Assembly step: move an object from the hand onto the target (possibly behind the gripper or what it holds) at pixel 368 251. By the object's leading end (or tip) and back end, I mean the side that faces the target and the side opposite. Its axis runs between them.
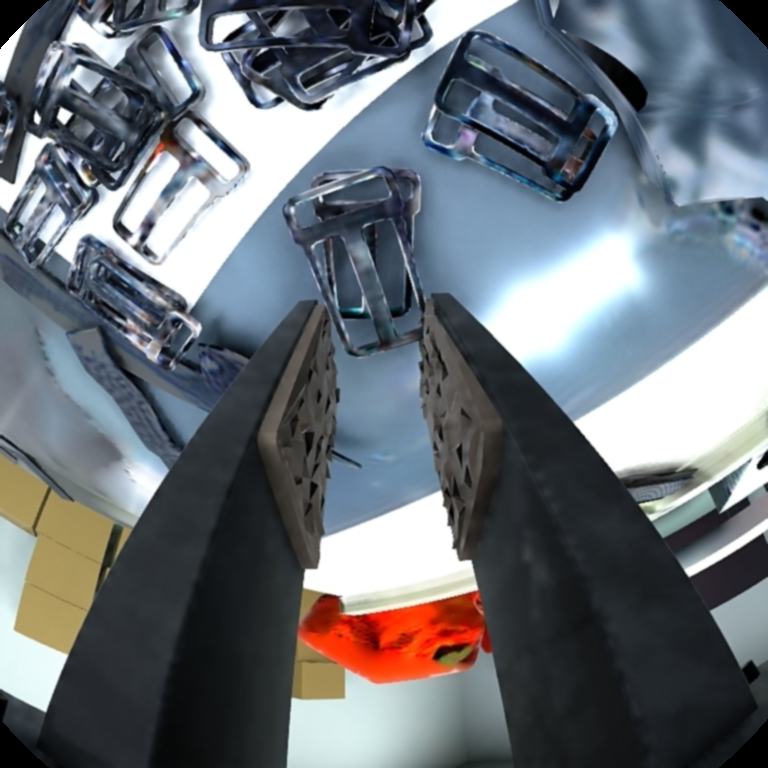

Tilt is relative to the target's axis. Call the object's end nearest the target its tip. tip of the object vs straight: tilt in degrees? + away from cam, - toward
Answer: +15°

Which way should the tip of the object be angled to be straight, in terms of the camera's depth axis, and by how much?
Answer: Toward the camera, 15°

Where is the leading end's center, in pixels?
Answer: [364, 266]

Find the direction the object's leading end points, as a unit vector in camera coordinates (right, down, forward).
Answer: [-0.04, -0.49, 0.87]

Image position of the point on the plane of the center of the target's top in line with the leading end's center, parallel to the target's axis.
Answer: [365, 252]
